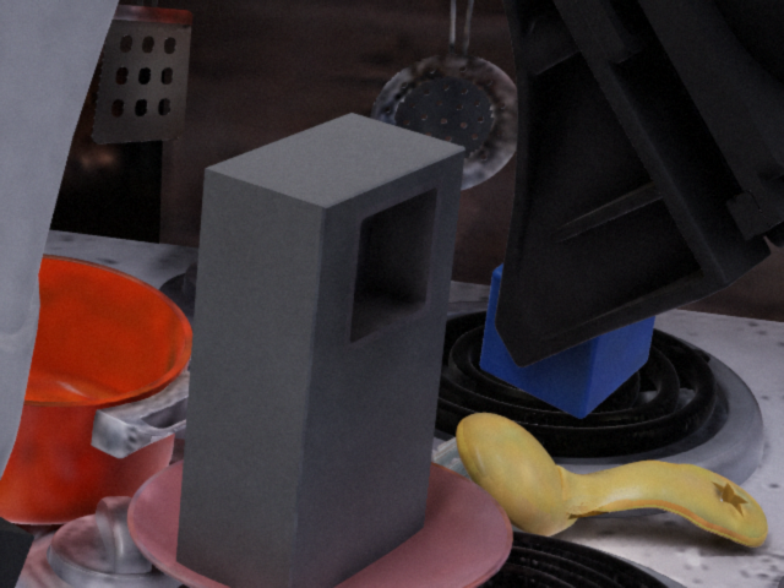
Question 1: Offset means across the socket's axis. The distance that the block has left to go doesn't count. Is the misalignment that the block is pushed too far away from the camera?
No

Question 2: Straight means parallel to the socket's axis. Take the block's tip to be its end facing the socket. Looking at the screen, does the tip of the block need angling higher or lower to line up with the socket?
Lower

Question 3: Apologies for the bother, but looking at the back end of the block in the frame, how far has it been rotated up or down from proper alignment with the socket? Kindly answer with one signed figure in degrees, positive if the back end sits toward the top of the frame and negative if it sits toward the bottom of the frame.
-7.2°

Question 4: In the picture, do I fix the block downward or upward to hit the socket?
Fix it downward in the picture.

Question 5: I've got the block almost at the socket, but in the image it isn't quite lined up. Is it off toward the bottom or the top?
top

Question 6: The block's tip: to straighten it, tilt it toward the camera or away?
Away, by 3.8°.

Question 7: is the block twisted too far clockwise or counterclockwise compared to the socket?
counterclockwise
